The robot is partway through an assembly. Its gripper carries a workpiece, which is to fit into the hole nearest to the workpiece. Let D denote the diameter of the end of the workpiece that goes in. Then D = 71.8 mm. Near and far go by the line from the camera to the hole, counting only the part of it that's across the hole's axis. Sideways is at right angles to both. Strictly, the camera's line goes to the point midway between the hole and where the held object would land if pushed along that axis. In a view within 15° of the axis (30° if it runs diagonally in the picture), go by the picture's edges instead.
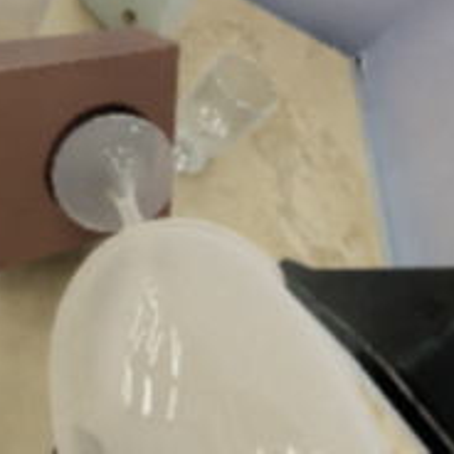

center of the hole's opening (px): (103, 162)
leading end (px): (115, 173)
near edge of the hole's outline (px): (66, 124)
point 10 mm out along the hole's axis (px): (111, 169)
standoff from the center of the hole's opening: 15.2 mm
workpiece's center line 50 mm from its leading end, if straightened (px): (160, 220)
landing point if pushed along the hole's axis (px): (104, 162)
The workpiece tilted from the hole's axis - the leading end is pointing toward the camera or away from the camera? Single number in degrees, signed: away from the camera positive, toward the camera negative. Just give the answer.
+18
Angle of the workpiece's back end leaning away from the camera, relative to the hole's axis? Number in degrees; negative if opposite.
-18
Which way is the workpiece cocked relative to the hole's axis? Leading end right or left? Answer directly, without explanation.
right
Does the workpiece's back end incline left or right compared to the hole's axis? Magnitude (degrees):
left, 9°
